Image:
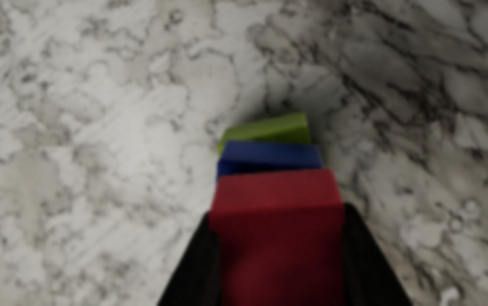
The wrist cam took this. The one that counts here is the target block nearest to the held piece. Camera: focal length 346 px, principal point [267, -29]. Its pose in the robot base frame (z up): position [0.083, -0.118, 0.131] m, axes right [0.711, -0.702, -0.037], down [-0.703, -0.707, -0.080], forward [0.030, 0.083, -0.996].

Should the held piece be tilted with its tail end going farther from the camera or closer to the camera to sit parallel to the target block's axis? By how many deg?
closer, 3°

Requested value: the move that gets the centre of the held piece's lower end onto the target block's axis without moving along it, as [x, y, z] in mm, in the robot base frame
[-2.5, 2.2, 0.0]

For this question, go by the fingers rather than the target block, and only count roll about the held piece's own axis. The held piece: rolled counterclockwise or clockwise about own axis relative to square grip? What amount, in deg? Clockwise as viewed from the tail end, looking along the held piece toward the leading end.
counterclockwise, 1°

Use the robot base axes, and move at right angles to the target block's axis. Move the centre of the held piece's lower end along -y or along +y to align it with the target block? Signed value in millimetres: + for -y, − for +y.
-2.2

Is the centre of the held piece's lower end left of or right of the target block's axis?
right

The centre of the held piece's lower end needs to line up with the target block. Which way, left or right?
left

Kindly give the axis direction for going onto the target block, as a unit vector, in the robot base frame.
[0.00, 0.00, -1.00]

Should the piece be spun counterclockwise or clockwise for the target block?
Clockwise
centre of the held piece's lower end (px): [280, 226]
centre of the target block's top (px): [267, 220]
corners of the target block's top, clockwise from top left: [216, 160], [325, 167], [321, 283], [209, 273]
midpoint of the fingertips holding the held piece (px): [279, 225]
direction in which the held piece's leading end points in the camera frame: [0.02, 0.02, 1.00]
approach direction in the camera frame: [0.04, 0.08, 1.00]
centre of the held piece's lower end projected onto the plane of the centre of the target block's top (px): [280, 220]
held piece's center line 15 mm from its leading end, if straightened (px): [280, 271]
